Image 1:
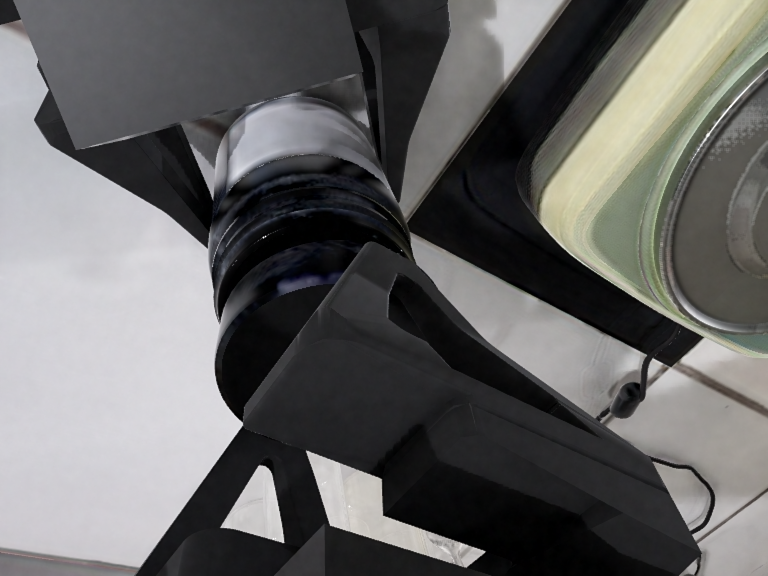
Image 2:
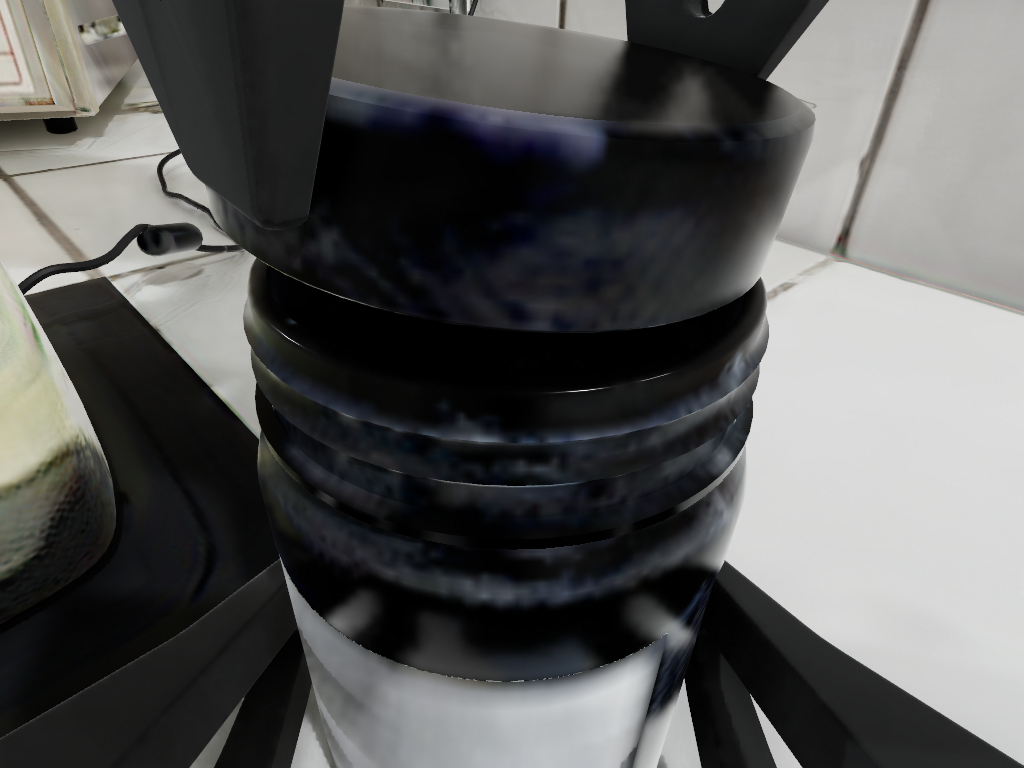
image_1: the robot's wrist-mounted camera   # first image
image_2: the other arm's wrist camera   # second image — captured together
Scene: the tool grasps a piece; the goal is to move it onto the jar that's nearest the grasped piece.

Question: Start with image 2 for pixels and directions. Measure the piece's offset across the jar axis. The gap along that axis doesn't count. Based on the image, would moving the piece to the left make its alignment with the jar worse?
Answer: Yes
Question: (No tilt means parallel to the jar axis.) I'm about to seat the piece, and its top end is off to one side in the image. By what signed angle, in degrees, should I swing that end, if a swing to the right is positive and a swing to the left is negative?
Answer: -6°
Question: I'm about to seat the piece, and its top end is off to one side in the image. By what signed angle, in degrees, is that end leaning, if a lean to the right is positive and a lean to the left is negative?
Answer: 6°
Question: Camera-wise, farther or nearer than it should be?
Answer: Farther
